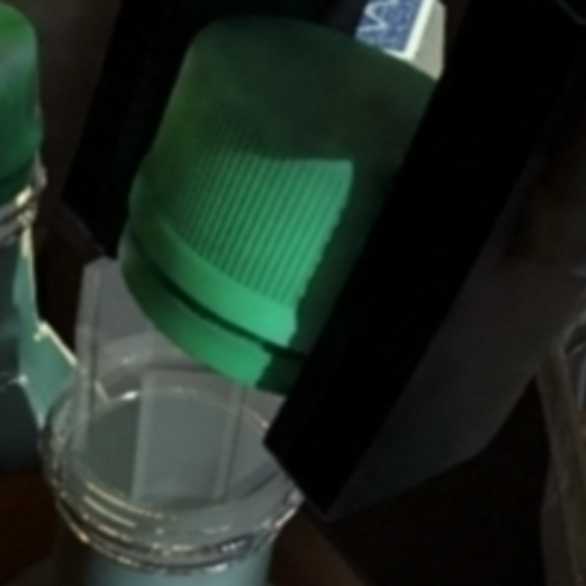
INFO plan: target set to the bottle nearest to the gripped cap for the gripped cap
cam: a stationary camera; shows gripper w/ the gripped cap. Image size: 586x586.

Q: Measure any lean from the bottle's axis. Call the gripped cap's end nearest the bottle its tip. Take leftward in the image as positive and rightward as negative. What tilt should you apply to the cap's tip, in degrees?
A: -15°
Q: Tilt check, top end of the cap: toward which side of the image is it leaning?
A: Right
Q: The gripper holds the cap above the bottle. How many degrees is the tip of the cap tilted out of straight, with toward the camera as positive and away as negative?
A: +7°
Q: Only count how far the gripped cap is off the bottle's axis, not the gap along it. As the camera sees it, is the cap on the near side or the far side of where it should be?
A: the near side
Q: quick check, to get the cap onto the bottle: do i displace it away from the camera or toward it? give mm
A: away from the camera, 2.1 mm
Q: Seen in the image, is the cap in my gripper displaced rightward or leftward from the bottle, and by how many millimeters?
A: Rightward, 5.6 mm
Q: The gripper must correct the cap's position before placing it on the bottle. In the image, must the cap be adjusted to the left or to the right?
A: To the left
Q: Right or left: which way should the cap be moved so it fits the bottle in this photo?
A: left
